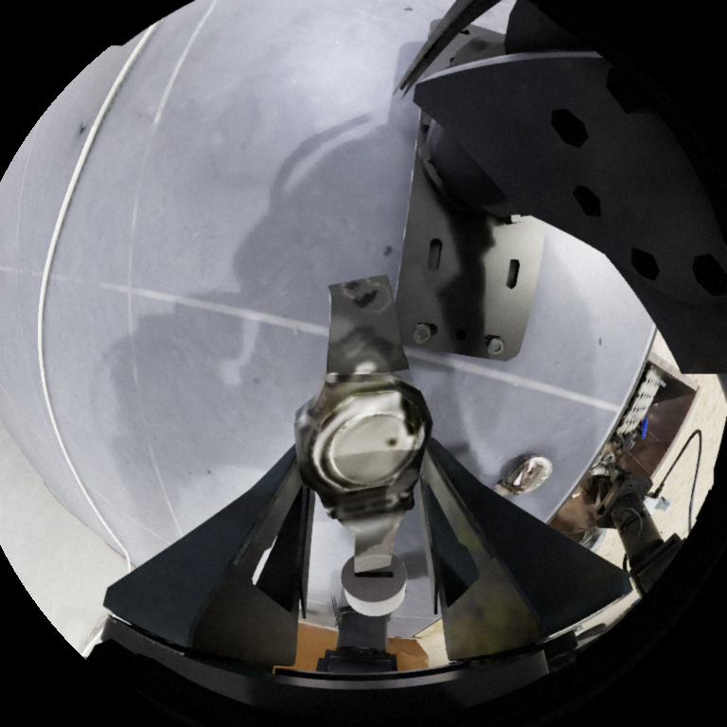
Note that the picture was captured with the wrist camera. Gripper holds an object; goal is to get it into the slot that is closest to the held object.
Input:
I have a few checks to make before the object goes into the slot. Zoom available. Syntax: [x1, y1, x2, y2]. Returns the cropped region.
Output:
[290, 460, 420, 590]
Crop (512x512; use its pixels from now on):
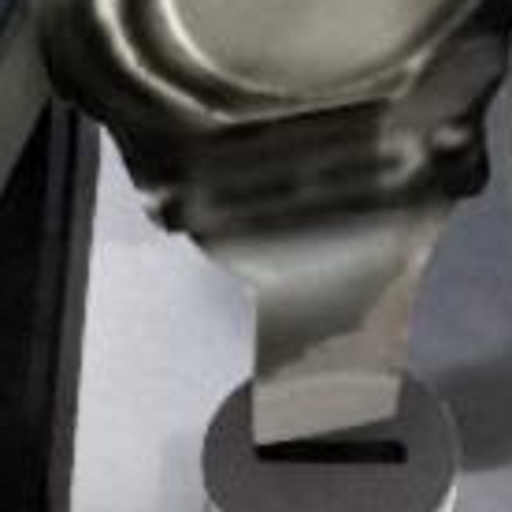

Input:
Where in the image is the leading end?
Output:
[325, 427]

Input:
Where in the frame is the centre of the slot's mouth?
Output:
[330, 451]

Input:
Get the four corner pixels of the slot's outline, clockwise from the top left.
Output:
[255, 437], [406, 440], [406, 463], [252, 461]

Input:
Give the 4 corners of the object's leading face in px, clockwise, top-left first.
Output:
[254, 436], [391, 405], [396, 416], [257, 448]

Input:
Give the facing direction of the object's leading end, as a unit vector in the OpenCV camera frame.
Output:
[0.05, 0.93, 0.35]

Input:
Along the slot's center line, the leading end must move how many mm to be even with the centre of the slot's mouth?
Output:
7 mm

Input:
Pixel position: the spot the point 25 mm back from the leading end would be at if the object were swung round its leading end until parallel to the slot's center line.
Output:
[318, 342]

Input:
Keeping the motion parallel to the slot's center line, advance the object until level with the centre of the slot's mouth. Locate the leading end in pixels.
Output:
[327, 448]

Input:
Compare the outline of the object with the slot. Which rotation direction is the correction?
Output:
Clockwise

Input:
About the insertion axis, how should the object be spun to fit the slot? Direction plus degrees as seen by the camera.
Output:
CW 17°

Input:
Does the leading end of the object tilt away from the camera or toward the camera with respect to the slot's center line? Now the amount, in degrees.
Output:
0°

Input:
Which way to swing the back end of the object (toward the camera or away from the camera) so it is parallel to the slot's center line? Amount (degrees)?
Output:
0°

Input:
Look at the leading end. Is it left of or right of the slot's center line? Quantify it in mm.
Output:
0 mm
